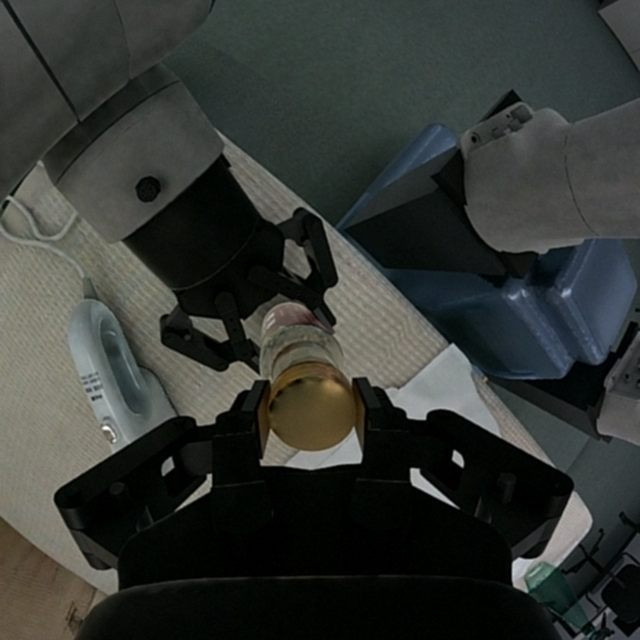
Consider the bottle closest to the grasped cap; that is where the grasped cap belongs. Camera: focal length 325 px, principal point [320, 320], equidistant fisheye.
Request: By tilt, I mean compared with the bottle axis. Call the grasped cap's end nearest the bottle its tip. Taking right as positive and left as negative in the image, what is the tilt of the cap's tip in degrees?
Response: 10°

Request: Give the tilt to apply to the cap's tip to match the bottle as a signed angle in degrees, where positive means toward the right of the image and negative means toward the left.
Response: -10°

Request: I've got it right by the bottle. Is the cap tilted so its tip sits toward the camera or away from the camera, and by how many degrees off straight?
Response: Tip toward the camera, 3°

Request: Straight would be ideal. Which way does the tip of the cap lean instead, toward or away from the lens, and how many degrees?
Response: Toward the lens, 3°

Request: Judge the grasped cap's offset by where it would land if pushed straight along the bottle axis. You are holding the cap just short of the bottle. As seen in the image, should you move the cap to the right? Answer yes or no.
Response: Yes

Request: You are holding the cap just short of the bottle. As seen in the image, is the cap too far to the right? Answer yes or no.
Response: No

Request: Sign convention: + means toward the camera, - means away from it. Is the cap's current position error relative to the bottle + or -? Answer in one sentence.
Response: The error is -.

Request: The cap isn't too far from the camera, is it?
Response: Yes, it is.

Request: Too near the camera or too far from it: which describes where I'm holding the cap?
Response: Too far from it.
